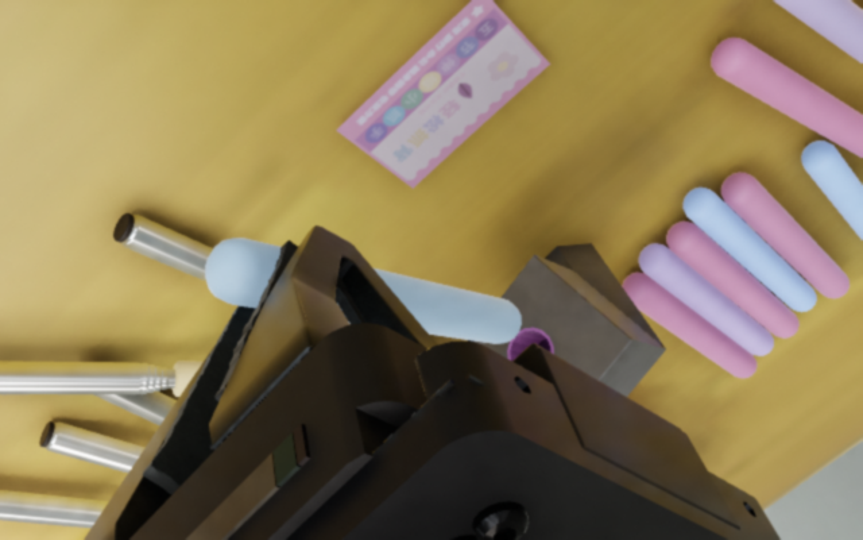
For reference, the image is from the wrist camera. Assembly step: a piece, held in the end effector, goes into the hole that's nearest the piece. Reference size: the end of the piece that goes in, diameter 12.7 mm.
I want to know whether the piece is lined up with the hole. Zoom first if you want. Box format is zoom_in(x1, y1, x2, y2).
zoom_in(360, 260, 620, 520)
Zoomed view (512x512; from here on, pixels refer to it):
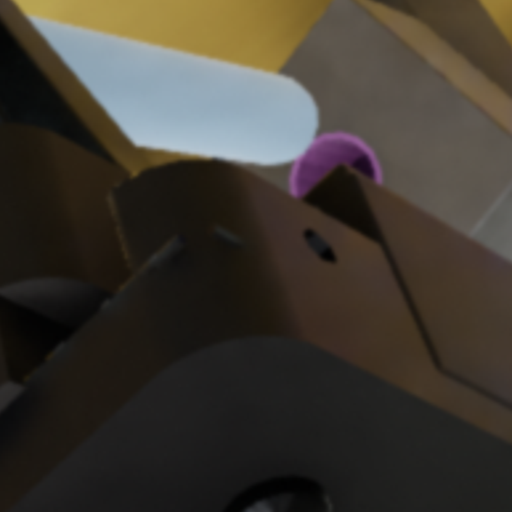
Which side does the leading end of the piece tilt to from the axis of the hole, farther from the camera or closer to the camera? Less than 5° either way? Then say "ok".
ok
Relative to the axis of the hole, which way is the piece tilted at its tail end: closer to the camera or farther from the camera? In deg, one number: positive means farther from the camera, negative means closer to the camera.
4
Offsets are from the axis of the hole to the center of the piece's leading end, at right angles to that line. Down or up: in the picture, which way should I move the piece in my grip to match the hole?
down
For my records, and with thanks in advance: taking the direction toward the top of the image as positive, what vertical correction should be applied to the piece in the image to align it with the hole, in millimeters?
-7.2 mm
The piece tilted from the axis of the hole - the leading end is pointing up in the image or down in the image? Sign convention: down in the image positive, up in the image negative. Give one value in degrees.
-2
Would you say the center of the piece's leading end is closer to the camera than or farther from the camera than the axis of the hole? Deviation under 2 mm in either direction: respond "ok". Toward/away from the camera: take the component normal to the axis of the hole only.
closer
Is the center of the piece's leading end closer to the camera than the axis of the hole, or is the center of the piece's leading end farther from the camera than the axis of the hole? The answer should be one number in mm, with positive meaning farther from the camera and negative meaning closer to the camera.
-6.0
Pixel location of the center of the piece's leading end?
(284, 121)
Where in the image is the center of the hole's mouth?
(335, 182)
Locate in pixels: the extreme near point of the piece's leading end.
(320, 129)
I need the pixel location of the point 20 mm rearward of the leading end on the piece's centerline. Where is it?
(210, 107)
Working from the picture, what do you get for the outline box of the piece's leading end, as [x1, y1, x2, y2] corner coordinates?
[248, 79, 321, 163]
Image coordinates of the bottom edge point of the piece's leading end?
(275, 163)
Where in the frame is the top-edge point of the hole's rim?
(344, 138)
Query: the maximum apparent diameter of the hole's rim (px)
90
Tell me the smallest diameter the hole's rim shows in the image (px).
80
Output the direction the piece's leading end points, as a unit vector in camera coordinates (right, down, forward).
[0.56, 0.14, 0.82]
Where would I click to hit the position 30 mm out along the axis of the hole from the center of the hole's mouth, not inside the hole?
(249, 165)
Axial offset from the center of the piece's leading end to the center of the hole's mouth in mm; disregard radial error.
34.0 mm
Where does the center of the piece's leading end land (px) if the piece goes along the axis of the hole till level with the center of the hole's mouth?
(378, 145)
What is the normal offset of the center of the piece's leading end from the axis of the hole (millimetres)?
9.3
